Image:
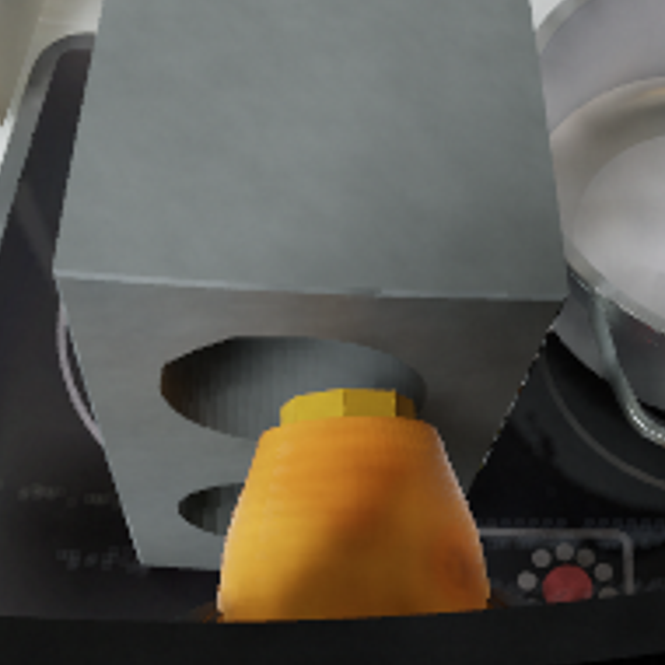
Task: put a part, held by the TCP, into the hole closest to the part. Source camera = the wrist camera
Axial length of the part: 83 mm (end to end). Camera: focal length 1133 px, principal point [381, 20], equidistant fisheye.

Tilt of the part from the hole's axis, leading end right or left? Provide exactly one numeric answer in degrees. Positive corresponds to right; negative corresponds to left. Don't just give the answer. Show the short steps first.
Leading end at [347, 404]
20 mm back along its center line: [351, 542]
If it were straight, that would be at [347, 538]
The difference has a component of 4.3 px right
At about 7.44 px/mm, that's 4.3 / 7.44 = 0.6 mm
Its tail end leans asin(0.6 / 20) = 2° that way, so its leading end points left
Final answer: -2
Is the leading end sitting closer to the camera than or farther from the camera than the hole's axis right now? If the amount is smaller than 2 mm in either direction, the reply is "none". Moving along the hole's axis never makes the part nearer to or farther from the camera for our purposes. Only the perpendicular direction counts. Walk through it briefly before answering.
Leading end at [347, 404], hole at [291, 395]
Gap along the axis ≈ 1.7 mm
Pushed straight in, it lands at [347, 394]
Its miss has a component of 2.0 px closer to the camera
Scale that way ≈ 2.8 px/mm
Offset = 2.0 / 2.8 = 0.7 mm
Final answer: none
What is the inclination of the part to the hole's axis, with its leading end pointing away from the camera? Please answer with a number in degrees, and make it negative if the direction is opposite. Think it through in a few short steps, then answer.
If it were straight, the part would be seen about 67° from end-on
It's seen about 75° from end-on
Its tail end leans 75 - 67 = 8° farther from the camera, so its leading end points closer to the camera
Final answer: -8
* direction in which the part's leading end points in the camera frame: [-0.04, -0.83, 0.56]
